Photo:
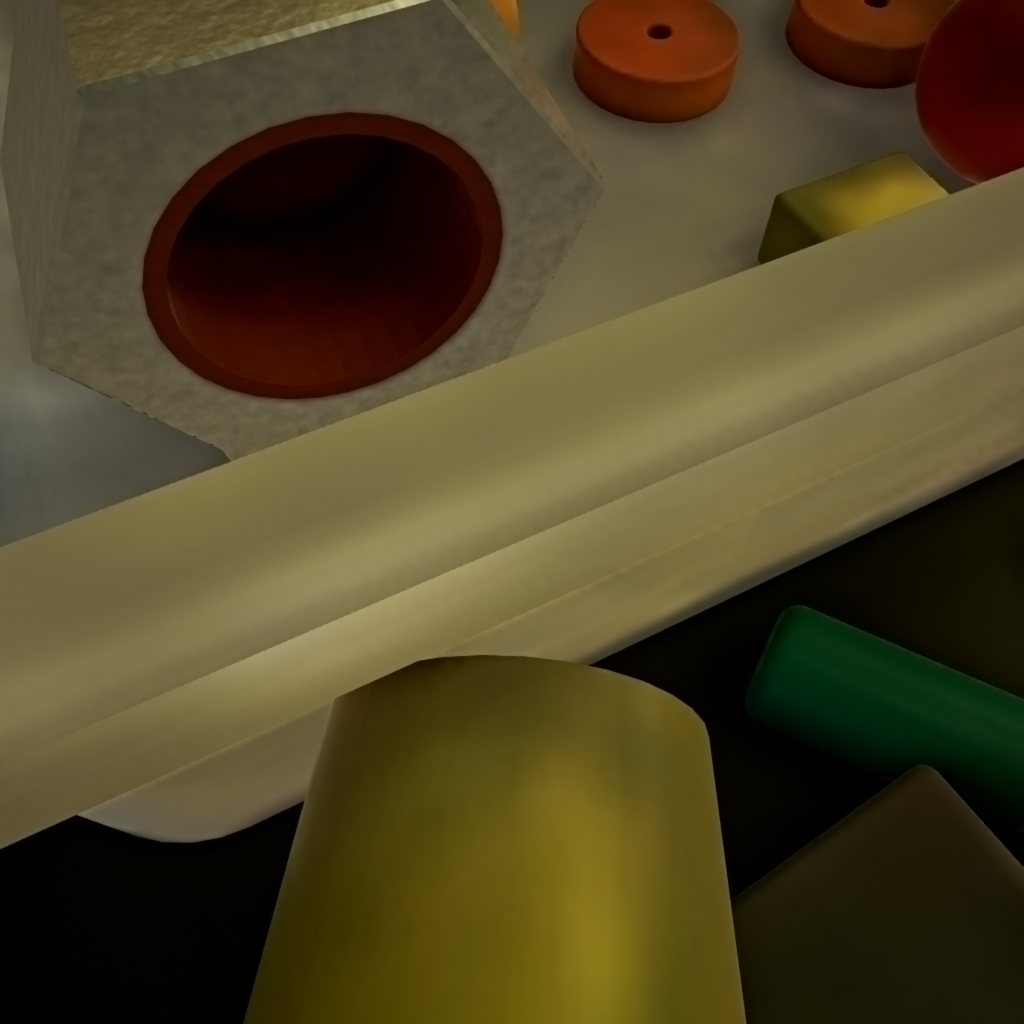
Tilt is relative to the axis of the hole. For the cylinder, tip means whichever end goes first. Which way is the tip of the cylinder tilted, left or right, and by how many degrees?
Right, 24 degrees
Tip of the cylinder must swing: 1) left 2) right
1
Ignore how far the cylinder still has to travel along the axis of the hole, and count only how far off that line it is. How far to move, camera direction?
6.5 mm away from the camera.
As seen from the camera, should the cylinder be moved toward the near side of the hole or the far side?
far
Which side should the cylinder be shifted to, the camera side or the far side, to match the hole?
The far side, 6.5 mm.
